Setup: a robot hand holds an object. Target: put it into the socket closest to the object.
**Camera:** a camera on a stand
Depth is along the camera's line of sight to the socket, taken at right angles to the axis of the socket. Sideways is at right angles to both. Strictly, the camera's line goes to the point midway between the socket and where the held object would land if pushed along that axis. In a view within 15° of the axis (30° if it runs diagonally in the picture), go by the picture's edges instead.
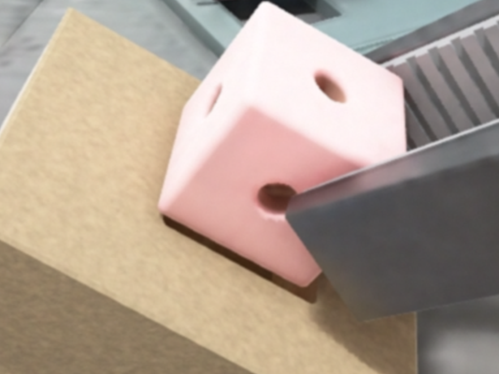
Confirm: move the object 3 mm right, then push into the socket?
Yes. It's already straight, so go ahead.
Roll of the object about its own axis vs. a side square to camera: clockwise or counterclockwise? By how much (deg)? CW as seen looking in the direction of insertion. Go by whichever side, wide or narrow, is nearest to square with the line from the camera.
Counterclockwise, 20 degrees
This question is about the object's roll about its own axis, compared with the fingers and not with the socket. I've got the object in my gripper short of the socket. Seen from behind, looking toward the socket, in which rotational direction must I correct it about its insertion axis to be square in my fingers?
Clockwise
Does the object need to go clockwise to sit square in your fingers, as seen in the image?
Yes
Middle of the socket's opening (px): (250, 204)
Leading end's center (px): (239, 194)
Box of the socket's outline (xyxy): [161, 113, 326, 306]
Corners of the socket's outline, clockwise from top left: (192, 113), (326, 188), (315, 306), (161, 223)
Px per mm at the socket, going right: 5.6
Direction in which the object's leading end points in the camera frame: [-0.46, 0.67, 0.58]
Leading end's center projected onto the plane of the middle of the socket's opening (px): (238, 195)
